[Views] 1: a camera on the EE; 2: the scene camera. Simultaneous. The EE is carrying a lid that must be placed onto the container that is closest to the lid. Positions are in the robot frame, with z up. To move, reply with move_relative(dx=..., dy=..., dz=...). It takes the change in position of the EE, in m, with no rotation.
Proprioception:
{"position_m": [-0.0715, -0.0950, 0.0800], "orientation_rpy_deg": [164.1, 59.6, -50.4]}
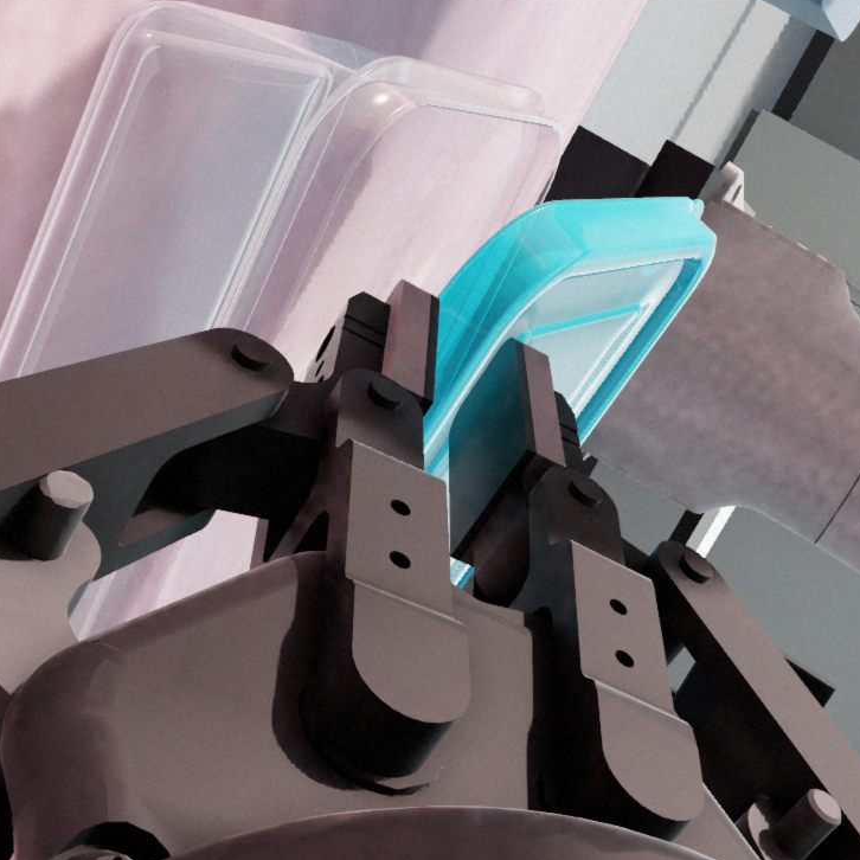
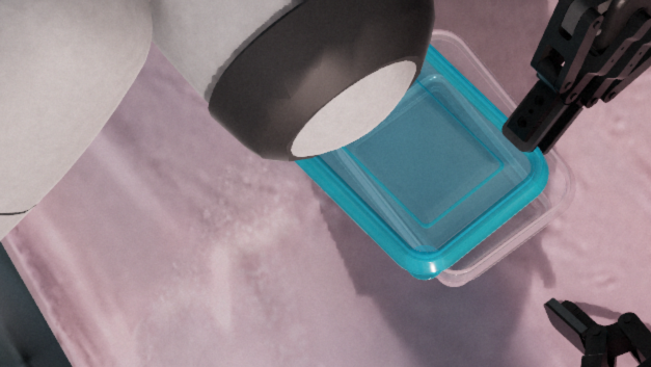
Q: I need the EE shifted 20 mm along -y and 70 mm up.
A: move_relative(dx=0.0000, dy=-0.0200, dz=0.0700)
